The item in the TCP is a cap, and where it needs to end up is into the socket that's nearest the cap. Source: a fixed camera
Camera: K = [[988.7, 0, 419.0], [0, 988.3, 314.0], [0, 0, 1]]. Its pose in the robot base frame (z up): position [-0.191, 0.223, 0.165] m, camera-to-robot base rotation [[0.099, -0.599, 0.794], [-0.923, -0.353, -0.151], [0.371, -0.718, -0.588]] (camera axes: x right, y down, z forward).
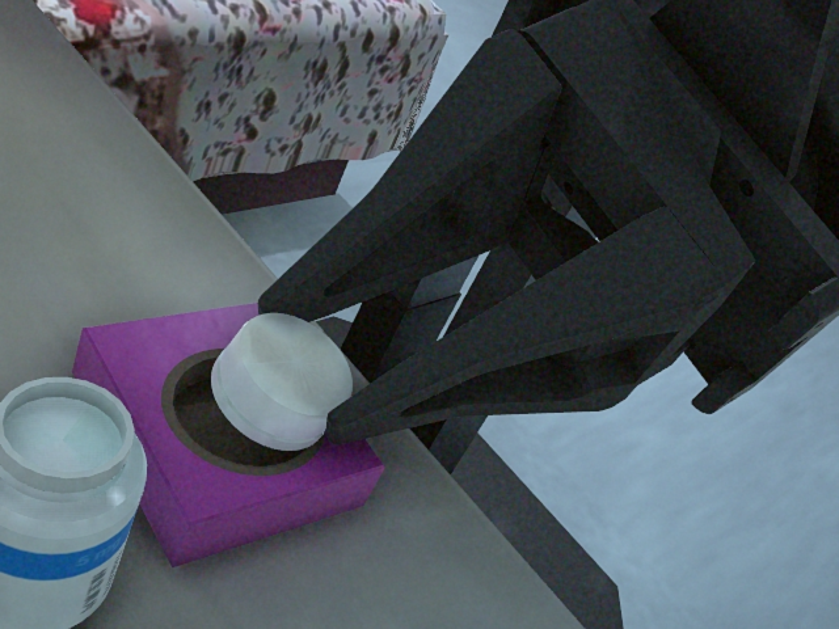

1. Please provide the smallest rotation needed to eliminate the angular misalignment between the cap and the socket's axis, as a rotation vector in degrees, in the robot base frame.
[-12, 1, 0]

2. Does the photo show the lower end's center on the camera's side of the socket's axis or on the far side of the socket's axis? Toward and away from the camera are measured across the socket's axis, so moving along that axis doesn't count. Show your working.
Lower end at [270, 395], socket at [246, 408]
Gap along the axis ≈ 2.9 mm
Pushed straight in, it lands at [267, 404]
Its miss has a component of 11.3 px away from the camera
Scale that way ≈ 3.35 px/mm
Offset = 11.3 / 3.35 = 3.4 mm
Final answer: Far side

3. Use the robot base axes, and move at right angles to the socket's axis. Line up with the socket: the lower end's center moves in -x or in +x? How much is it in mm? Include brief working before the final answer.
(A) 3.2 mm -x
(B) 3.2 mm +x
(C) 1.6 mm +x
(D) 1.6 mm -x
Move right ≈ -3.8 mm, along [-0.04, -1.00, 0.00]
Move away from the camera ≈ -3.4 mm, along [1.00, -0.04, 0.00]
x: -3.8 × -0.04 + -3.4 × 1.0 = -3.2 mm
Final answer: A

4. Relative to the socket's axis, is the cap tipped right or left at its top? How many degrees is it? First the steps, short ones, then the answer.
Lower end at [270, 395]
10 mm back along its center line: [293, 367]
If it were straight, that would be at [284, 363]
The difference has a component of 10.0 px right
At about 4.87 px/mm, that's 10.0 / 4.87 = 2.1 mm
Its top leans asin(2.1 / 10) = 12° that way, so its lower end points left
Final answer: Right, 12 degrees

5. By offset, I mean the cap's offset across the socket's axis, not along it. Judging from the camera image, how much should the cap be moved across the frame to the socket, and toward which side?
3.8 mm toward the left

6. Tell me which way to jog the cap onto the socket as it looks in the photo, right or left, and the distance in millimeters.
Left, 3.8 millimeters

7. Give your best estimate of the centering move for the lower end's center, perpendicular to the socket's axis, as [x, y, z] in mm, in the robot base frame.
[-3.2, 3.9, 0.0]

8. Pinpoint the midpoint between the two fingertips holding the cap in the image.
[294, 373]

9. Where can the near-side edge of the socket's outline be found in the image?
[224, 459]

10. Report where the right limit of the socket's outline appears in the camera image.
[313, 435]

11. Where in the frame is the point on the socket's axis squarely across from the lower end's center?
[249, 399]

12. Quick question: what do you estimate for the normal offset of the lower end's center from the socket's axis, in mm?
5.1 mm
